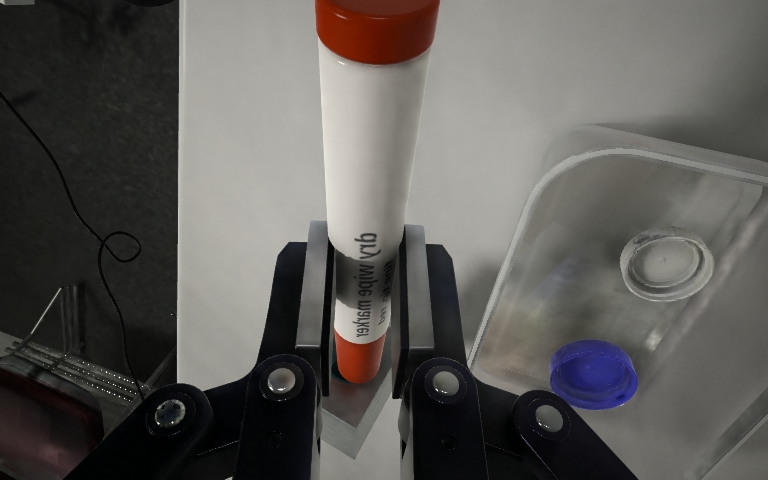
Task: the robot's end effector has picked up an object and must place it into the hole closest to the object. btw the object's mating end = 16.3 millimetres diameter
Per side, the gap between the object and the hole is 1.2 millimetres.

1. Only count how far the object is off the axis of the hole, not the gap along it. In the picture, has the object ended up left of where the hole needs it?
No
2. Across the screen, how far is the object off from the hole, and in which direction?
2.8 mm to the right
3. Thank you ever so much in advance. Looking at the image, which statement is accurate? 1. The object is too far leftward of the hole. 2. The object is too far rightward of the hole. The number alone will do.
2
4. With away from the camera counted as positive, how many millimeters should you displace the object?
3.3 mm
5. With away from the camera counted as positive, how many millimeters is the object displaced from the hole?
-3.3 mm
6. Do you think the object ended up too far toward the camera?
Yes
